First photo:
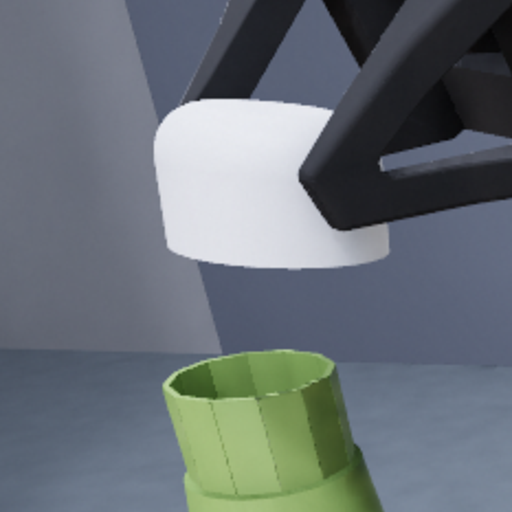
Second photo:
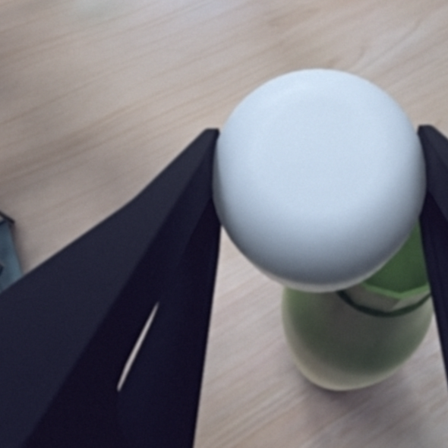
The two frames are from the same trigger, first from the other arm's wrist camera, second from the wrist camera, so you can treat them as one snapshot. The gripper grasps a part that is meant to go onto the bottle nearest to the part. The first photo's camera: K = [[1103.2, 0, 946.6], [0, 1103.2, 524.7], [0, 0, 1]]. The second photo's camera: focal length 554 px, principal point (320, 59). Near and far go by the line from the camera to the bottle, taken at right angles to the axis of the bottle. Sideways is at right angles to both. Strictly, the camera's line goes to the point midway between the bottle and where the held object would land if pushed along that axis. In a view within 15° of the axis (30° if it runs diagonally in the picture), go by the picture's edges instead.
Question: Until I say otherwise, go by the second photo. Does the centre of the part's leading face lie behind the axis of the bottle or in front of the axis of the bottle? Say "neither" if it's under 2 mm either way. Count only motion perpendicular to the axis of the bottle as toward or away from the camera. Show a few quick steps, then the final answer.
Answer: The second photo: bottom at (318, 191), bottle at (394, 228)
The first photo: bottom at (283, 248), bottle at (251, 374)
Let g be the gap along the axis, d the offset away from the second photo's camera, and s the offset to the right in the second photo
s ≈ -21.5 mm
In the second photo it looks -2.8 mm out along the axis: 0.31 g + 0.93 d + 0.19 s = -2.8
In the first photo it looks 26.9 mm out along the axis: 0.95 g - 0.03 d + 0.31 s = 26.9
Solving: g = 35.0 mm, d = -10.3 mm
So: In front

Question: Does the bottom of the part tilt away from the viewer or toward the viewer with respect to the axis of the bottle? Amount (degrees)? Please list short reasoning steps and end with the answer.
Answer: Bottom at (318, 191)
30 mm back along its center line: (321, 155)
If it were straight, that would be at (326, 139)
The difference has a component of 16.7 px toward the viewer
At about 5.01 px/mm, that's 16.7 / 5.01 = 3.3 mm
Its rear end leans asin(3.3 / 30) = 6° that way, so its bottom points away from the viewer
So: 6° away
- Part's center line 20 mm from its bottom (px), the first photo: (272, 156)
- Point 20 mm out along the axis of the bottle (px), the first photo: (230, 295)
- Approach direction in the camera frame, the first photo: [-0.04, 0.89, 0.46]
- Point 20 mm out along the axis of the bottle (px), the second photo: (407, 207)
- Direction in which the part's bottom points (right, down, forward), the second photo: [-0.02, 0.44, 0.90]
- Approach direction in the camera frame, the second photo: [-0.05, 0.53, 0.85]
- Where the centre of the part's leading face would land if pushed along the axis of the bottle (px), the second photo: (312, 231)
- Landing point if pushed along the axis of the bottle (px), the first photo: (317, 392)

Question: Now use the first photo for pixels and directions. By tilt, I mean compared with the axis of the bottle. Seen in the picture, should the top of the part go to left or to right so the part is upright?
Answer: left
